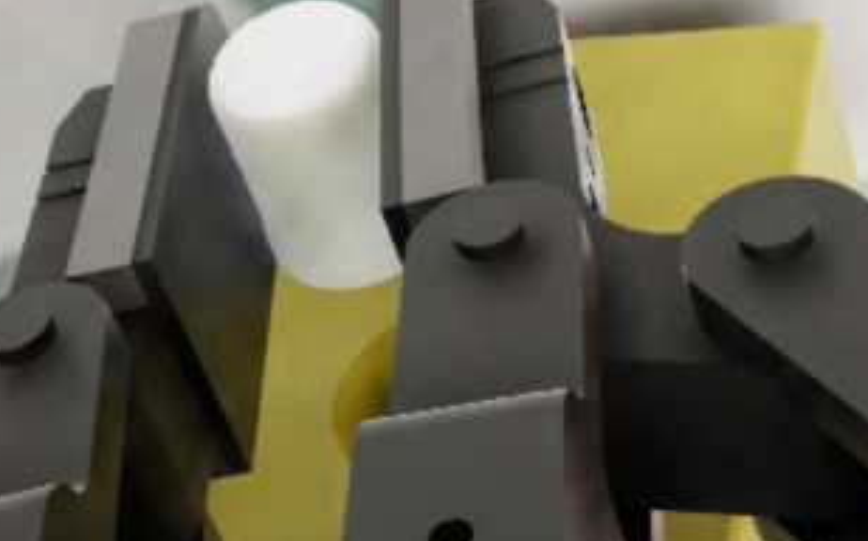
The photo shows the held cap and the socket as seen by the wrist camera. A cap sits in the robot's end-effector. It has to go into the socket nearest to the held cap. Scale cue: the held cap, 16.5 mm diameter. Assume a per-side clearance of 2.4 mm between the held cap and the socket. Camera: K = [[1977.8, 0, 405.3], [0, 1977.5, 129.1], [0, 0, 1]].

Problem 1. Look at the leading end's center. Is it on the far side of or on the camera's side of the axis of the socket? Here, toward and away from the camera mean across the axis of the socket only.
Far side
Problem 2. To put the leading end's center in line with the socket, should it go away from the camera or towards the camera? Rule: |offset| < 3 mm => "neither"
Towards
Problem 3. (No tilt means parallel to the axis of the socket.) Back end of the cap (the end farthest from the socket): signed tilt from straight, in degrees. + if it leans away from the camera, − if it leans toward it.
-3°
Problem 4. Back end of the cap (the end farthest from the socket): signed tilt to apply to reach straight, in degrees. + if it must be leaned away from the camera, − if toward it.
3°
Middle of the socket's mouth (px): (441, 391)
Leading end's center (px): (362, 216)
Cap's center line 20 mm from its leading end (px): (287, 53)
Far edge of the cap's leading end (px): (335, 157)
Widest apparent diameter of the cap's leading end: 191 px
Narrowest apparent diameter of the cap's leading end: 132 px
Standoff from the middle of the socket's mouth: 2.02 cm
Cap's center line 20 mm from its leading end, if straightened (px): (283, 45)
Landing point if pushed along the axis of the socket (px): (432, 364)
